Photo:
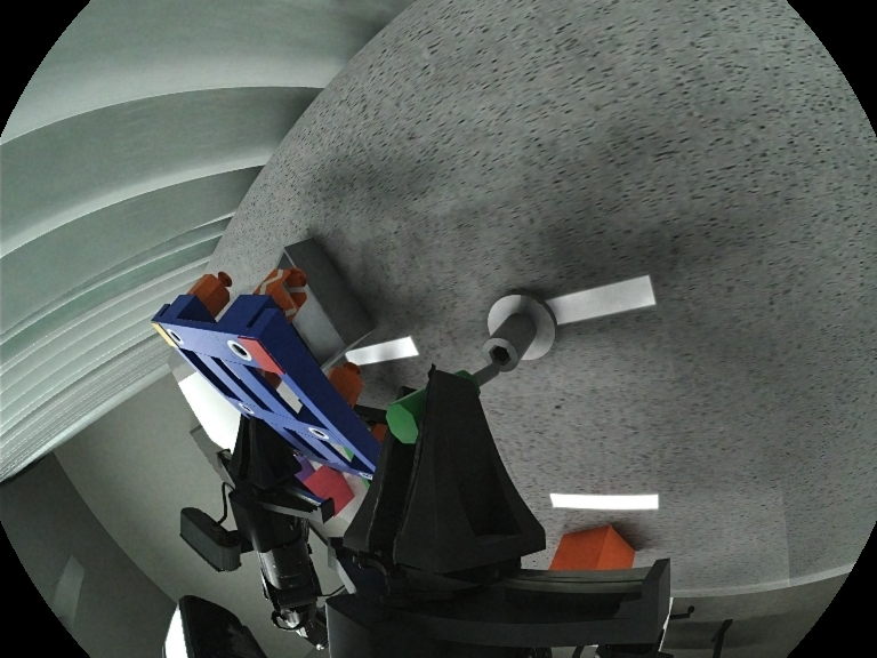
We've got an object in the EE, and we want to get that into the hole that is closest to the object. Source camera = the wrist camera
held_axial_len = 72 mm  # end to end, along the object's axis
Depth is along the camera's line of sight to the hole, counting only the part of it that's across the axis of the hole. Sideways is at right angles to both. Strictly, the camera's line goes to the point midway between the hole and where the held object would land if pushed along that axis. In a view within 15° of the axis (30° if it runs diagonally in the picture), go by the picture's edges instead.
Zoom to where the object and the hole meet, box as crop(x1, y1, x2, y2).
crop(450, 300, 570, 420)
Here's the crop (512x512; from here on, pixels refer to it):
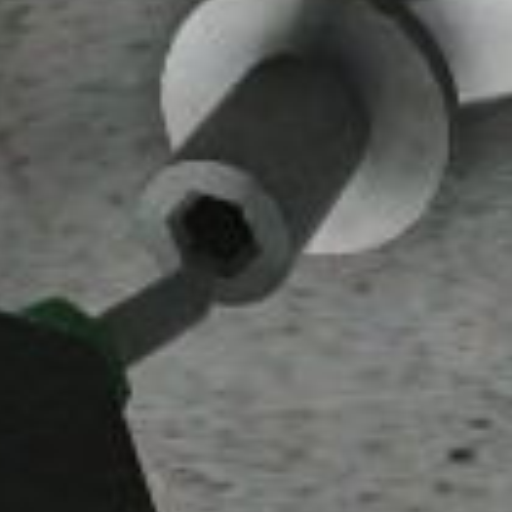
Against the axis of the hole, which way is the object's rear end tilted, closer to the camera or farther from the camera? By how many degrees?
closer, 7°
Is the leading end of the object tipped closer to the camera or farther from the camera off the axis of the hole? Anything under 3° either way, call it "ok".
farther
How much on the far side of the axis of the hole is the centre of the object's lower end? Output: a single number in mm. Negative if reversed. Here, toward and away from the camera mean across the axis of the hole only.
-2
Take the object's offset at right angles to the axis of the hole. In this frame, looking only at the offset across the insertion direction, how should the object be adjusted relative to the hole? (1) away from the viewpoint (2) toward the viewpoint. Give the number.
1
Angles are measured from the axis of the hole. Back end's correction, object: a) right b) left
a
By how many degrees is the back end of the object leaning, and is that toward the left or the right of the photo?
12°, toward the left.
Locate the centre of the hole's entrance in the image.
[213, 234]
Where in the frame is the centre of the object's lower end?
[212, 281]
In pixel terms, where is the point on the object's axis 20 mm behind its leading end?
[124, 335]
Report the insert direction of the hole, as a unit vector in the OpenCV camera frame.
[0.53, -0.43, 0.73]
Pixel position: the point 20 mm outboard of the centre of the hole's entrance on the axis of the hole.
[147, 317]
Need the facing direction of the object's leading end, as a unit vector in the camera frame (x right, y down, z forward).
[0.63, -0.21, 0.75]
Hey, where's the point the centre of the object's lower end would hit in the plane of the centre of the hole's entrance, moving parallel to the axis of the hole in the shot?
[241, 242]
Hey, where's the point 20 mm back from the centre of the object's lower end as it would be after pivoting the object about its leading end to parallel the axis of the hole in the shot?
[141, 373]
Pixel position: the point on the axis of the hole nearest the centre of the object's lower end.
[183, 273]
